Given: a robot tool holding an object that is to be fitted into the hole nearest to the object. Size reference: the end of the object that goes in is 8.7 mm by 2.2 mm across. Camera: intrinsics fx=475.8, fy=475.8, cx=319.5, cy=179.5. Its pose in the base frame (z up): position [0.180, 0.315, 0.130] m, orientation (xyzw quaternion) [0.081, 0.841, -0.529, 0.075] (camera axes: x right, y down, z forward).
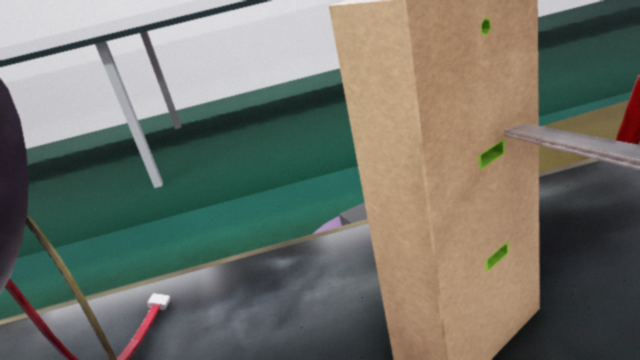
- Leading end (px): [514, 129]
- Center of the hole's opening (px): [492, 154]
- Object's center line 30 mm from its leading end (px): [632, 155]
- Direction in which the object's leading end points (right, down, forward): [-0.47, -0.27, 0.84]
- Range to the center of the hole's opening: 13.6 cm
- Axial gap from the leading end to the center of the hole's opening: 4 mm
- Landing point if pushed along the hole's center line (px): [499, 127]

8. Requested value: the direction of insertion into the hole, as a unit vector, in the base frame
[0.59, -0.81, 0.00]

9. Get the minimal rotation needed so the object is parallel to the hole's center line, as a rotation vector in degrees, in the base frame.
[-1, -1, 11]

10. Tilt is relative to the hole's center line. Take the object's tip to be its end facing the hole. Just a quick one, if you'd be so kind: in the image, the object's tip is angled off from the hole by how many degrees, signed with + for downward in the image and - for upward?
-4°

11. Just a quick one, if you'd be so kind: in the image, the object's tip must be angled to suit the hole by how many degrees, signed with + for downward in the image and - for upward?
+4°

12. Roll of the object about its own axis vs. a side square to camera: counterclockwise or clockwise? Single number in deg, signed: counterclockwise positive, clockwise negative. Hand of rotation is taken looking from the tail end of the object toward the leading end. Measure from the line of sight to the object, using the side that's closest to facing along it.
19

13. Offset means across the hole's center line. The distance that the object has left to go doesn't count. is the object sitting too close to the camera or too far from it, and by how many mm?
too far from the camera, 1 mm

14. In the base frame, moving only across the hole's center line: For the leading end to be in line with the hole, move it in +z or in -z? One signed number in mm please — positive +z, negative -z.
-6

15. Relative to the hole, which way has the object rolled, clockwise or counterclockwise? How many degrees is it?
Clockwise, 9°

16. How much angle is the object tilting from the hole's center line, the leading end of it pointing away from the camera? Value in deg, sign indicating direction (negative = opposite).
10

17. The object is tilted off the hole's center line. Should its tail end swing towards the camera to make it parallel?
No

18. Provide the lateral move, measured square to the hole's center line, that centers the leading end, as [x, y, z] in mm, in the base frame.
[3.4, 2.5, -6.0]
